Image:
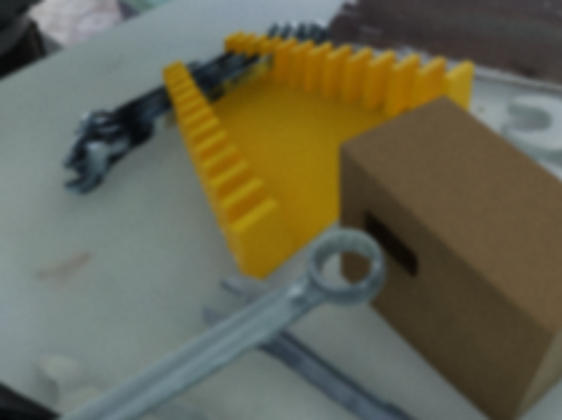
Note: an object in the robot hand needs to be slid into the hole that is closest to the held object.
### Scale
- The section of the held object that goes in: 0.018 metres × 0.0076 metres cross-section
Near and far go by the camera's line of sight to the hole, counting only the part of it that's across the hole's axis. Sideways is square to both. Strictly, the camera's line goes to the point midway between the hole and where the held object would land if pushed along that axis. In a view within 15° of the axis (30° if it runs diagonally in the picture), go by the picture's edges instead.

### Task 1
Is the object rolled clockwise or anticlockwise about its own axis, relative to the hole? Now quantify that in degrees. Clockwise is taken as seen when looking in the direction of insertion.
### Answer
Clockwise, 1°

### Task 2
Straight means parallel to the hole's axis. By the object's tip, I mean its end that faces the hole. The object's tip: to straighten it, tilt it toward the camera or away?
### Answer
Away, by 8°.

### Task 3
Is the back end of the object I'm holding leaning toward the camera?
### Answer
No.

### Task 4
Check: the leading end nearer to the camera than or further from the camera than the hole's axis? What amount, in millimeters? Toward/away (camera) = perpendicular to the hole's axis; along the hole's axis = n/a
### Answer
Further, 0.5 mm

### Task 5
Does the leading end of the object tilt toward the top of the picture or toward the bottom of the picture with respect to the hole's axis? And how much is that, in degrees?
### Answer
Up, 1°

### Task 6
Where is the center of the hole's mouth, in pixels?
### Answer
(389, 242)

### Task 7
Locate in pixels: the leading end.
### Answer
(377, 247)

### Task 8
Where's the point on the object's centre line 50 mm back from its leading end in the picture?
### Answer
(193, 362)

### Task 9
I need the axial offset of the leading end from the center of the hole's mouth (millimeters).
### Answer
3.1 mm

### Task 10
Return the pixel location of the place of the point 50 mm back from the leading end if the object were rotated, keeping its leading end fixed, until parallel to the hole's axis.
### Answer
(189, 357)

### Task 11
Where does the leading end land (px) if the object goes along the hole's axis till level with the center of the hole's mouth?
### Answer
(387, 241)

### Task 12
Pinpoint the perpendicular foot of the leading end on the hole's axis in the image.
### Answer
(379, 249)

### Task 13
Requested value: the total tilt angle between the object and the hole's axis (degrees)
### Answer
9°
